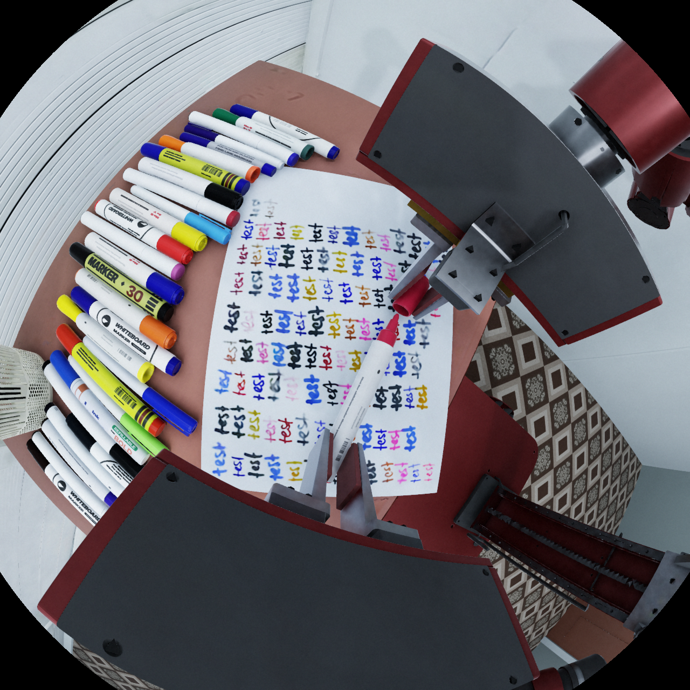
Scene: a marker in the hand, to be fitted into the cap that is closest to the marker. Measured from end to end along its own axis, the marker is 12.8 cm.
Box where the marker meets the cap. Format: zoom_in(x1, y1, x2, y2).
zoom_in(340, 280, 440, 380)
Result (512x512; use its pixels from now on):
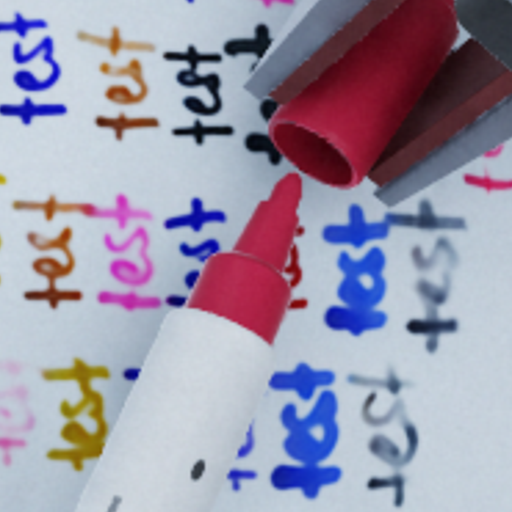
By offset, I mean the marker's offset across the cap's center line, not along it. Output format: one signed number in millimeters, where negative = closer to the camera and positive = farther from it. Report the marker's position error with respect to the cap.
-4.8
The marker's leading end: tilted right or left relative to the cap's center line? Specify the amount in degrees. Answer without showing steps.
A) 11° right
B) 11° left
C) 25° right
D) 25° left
B
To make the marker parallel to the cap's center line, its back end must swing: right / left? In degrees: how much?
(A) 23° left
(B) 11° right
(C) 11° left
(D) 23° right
C
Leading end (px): [296, 171]
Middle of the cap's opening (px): [312, 154]
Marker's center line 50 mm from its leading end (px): [154, 487]
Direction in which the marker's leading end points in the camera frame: [0.43, -0.88, 0.22]
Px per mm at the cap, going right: 6.8
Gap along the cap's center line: 5.7 mm
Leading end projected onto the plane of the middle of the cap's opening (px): [317, 142]
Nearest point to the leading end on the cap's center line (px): [292, 184]
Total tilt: 11°
